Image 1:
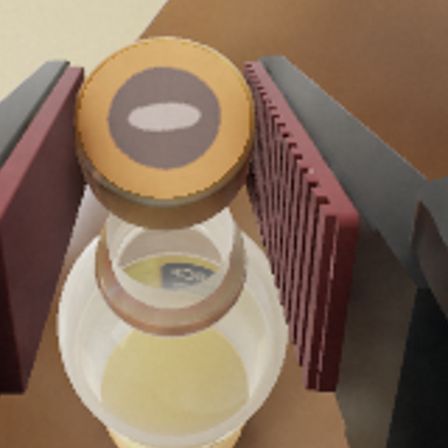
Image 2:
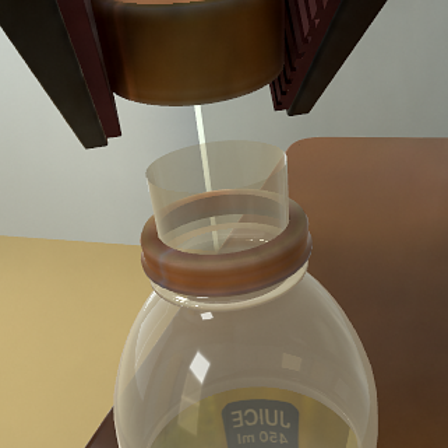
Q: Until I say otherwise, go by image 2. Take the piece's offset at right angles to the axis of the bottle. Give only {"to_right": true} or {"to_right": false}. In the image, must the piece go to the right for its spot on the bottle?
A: {"to_right": true}

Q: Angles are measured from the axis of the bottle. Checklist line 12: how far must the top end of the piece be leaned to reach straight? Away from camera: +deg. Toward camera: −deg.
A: 9°

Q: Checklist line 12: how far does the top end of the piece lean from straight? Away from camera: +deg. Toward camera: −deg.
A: -9°

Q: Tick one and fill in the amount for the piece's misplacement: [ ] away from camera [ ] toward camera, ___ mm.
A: Away from camera, 9.9 mm

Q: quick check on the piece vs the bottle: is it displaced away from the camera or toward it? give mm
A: away from the camera, 9.9 mm
